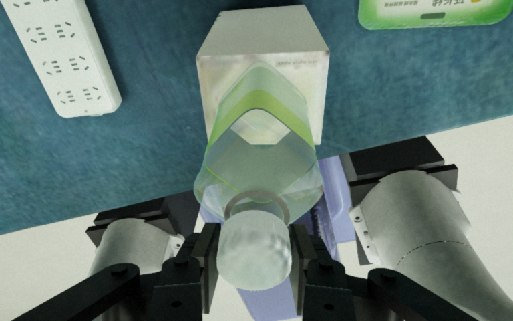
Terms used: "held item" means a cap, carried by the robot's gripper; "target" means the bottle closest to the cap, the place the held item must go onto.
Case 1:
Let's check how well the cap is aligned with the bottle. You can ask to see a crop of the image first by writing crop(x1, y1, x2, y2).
crop(190, 150, 320, 280)
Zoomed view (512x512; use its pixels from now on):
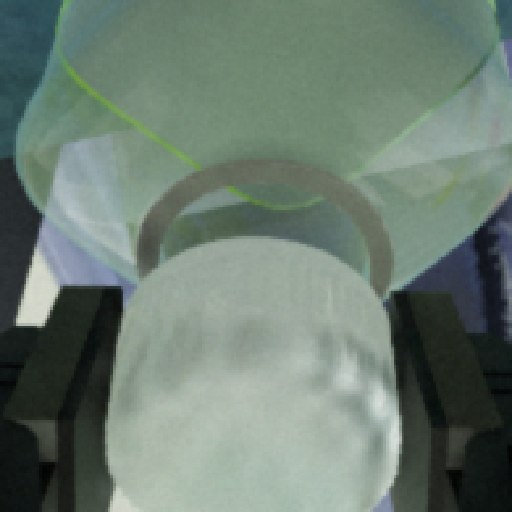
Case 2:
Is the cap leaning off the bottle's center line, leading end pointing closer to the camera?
No
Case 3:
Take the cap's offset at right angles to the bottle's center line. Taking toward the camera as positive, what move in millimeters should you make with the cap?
1.8 mm
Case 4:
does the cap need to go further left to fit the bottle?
no
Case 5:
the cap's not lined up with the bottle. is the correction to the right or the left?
to the right
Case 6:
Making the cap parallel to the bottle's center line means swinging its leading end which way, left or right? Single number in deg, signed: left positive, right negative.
-1
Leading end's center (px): (255, 343)
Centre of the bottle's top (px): (264, 265)
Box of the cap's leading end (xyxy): [119, 235, 391, 440]
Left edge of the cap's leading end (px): (119, 337)
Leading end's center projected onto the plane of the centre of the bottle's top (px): (258, 275)
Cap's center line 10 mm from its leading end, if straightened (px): (251, 409)
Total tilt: 3°
